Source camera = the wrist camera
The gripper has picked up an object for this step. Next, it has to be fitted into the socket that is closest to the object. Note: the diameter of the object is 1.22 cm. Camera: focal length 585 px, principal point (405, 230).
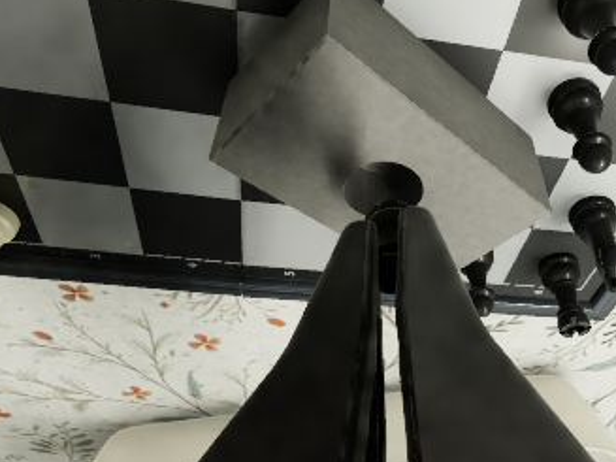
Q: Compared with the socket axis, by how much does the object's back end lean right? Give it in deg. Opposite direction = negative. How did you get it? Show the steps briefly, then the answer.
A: Leading end at (393, 229)
20 mm back along its center line: (392, 272)
If it were straight, that would be at (396, 316)
The difference has a component of 3.4 px left
At about 5.96 px/mm, that's 3.4 / 5.96 = 0.6 mm
Its back end leans asin(0.6 / 20) = 2° that way, so its leading end points right
=> -2
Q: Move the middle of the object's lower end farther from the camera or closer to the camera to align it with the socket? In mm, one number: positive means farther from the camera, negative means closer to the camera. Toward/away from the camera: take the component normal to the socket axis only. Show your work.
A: Leading end at (393, 229), socket at (383, 191)
Gap along the axis ≈ 9.9 mm
Pushed straight in, it lands at (392, 192)
Its miss has a component of 1.7 px farther from the camera
Scale that way ≈ 3.44 px/mm
Offset = 1.7 / 3.44 = 0.5 mm
=> -0.5
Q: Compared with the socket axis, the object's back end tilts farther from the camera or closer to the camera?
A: closer
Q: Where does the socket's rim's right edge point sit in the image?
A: (423, 190)
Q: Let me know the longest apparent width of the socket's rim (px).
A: 80 px
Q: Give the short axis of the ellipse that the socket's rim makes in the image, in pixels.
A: 57 px
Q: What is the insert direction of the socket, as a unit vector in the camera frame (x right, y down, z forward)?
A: [-0.04, -0.75, 0.66]
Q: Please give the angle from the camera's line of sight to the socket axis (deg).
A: 45 degrees
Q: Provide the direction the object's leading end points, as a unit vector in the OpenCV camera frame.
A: [-0.01, -0.36, 0.93]
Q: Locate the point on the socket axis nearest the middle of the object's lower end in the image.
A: (384, 227)
